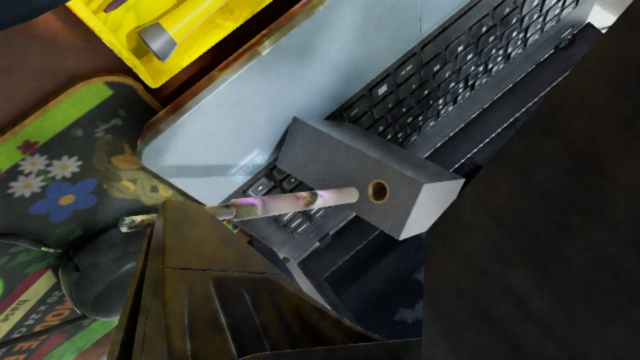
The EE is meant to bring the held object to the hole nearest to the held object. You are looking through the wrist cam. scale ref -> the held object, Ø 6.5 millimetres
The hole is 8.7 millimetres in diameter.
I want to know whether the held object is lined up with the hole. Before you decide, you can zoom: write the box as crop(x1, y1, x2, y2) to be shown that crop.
crop(310, 130, 410, 230)
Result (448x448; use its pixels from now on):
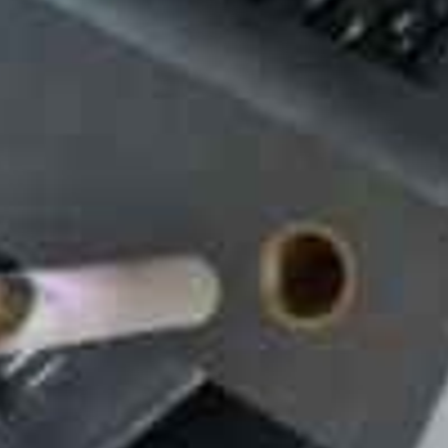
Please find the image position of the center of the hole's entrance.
x=305, y=275
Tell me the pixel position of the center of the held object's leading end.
x=193, y=289
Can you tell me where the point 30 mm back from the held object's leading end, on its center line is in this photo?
x=15, y=312
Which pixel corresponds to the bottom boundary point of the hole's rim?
x=311, y=319
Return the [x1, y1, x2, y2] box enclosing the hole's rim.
[266, 231, 345, 319]
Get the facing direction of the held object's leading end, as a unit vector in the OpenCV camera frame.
[0.55, -0.04, 0.83]
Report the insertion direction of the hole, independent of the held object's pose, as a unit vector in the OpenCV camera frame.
[0.57, -0.04, 0.82]
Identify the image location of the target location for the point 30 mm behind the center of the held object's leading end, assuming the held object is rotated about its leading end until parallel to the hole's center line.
x=11, y=313
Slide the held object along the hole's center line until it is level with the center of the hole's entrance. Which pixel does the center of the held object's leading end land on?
x=254, y=280
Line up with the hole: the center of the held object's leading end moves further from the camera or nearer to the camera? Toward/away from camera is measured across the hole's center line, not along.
Nearer
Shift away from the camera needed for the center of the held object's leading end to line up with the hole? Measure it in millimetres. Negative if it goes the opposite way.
-5.7
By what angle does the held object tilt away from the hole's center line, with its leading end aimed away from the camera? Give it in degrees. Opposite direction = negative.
1
